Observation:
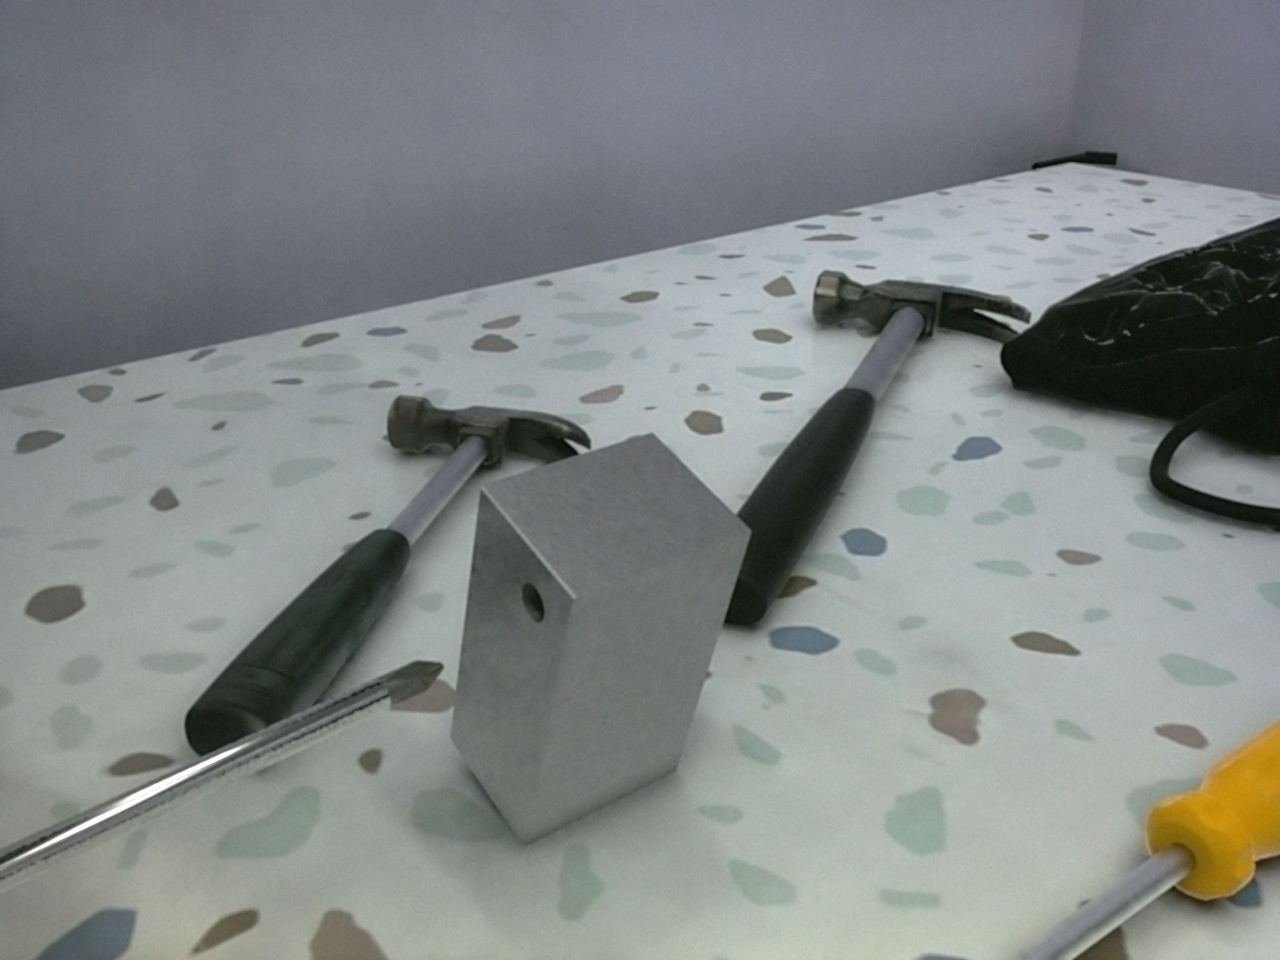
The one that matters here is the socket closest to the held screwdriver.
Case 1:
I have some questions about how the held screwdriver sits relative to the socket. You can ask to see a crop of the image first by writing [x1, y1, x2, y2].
[270, 520, 670, 920]
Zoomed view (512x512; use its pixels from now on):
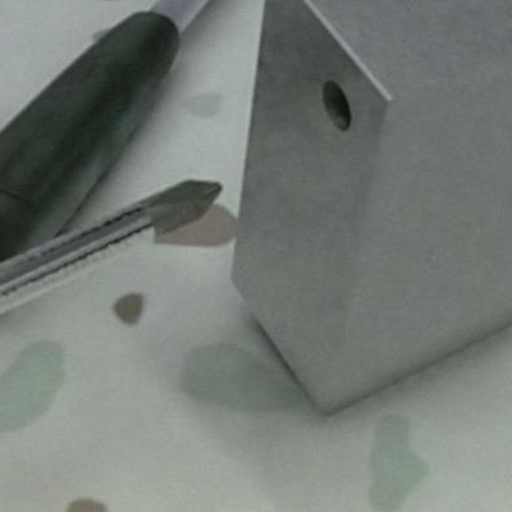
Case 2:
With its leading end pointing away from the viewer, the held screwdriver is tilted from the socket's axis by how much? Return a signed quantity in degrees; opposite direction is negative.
5
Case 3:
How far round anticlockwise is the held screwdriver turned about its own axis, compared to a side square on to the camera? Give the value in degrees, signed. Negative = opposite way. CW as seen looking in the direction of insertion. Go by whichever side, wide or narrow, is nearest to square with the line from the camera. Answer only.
35
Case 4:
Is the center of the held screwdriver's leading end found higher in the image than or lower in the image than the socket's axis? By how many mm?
4.0 mm lower
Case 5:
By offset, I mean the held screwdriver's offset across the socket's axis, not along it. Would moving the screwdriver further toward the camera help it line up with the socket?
Yes
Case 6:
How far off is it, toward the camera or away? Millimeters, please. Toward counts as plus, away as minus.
-1.6 mm
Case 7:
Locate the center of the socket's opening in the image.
(336, 105)
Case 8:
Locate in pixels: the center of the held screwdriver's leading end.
(220, 186)
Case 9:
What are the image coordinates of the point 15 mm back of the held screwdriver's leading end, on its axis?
(107, 239)
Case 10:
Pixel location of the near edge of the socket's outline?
(348, 101)
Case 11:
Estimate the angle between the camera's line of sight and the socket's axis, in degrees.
64
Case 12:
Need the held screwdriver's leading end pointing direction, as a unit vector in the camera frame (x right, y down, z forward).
[0.73, -0.29, 0.61]
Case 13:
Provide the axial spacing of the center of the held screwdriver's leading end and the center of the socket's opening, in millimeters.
16.9
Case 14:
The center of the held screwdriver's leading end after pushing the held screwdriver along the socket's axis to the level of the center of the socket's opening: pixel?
(342, 138)
